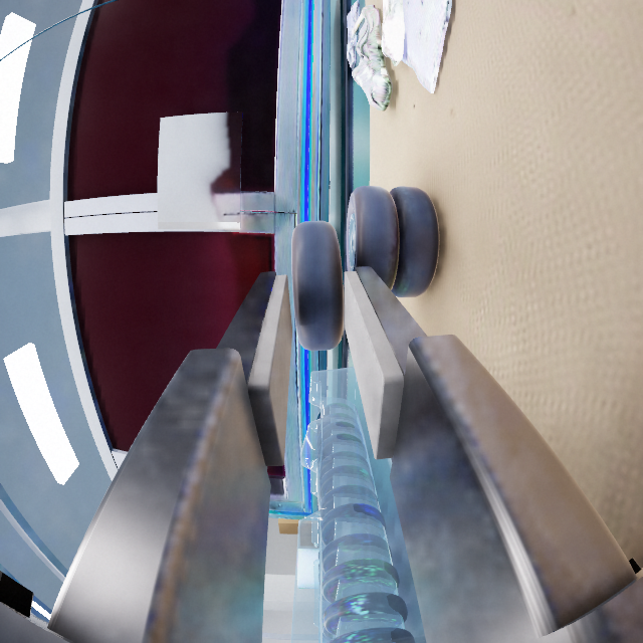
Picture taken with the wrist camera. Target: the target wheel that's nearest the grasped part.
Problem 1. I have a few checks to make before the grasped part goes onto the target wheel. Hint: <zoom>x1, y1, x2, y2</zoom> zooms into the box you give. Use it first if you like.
<zoom>150, 160, 540, 550</zoom>
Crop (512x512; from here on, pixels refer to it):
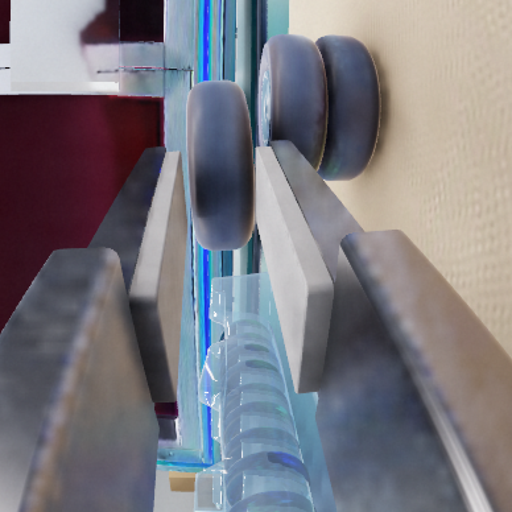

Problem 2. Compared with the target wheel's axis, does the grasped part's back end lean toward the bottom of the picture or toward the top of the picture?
Down

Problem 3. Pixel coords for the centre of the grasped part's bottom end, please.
[247, 164]

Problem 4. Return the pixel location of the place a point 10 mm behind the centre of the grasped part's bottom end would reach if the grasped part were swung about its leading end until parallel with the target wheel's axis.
[209, 164]

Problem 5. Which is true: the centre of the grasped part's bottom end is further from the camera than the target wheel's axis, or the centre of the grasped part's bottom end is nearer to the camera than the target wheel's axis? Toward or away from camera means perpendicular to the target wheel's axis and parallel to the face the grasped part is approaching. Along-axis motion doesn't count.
Nearer

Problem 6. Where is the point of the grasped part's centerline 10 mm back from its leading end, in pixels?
[209, 166]

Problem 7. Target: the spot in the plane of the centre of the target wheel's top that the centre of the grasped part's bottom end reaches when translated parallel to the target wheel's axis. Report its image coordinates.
[268, 164]

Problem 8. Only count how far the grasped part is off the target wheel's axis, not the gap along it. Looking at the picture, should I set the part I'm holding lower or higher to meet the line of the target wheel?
higher

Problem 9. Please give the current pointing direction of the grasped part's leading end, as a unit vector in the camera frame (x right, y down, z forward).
[1.00, -0.06, 0.03]

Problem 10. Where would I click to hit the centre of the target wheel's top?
[263, 108]

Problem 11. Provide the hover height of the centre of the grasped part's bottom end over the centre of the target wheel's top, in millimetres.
5

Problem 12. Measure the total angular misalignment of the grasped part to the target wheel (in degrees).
3
